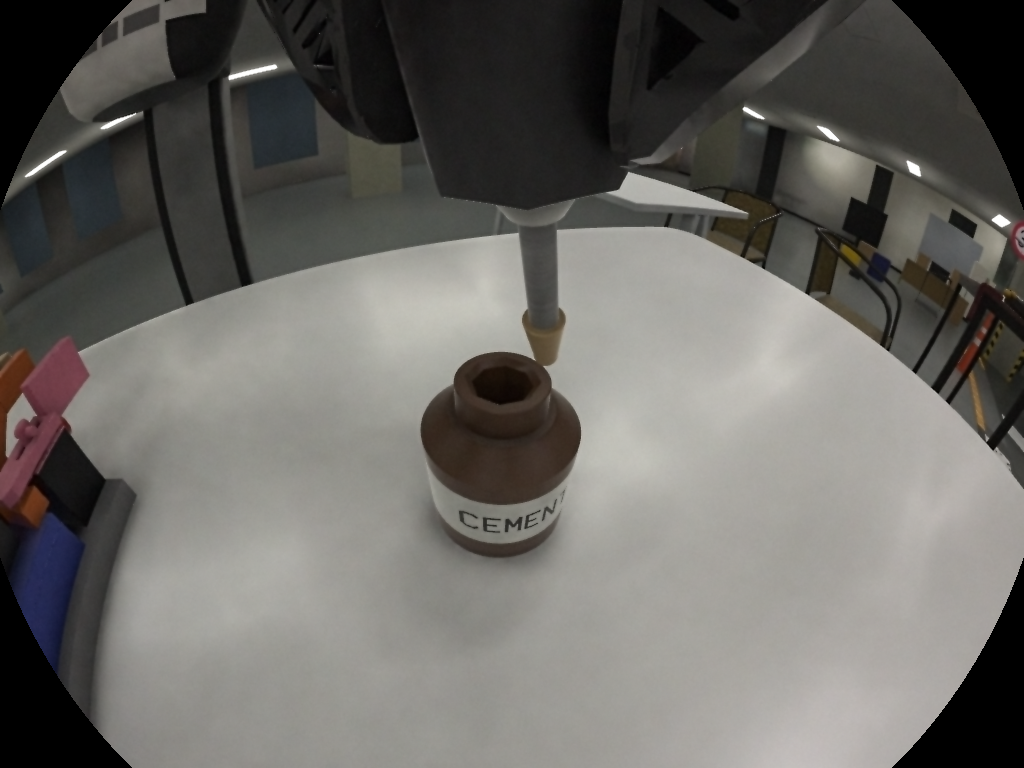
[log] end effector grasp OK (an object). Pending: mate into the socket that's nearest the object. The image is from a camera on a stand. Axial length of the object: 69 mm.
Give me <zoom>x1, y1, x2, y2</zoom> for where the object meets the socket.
<zoom>380, 180, 670, 470</zoom>
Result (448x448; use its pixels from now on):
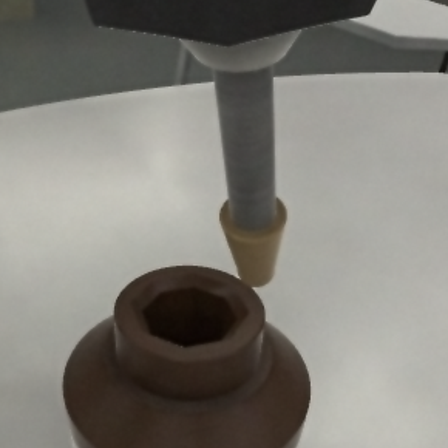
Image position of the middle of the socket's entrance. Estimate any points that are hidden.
[189, 307]
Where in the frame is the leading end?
[256, 278]
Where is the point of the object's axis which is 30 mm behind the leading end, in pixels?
[244, 96]
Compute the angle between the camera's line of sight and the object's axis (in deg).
32 deg
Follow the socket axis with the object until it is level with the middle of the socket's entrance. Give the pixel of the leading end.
[249, 333]
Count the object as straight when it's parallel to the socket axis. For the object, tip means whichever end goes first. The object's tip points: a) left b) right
b
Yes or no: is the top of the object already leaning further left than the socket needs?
yes
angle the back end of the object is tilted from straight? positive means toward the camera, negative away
+23°
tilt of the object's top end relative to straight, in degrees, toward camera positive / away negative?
+23°
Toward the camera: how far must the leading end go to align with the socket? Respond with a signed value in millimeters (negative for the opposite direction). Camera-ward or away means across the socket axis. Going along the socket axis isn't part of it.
-4.5
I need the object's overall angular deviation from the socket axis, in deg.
24 deg
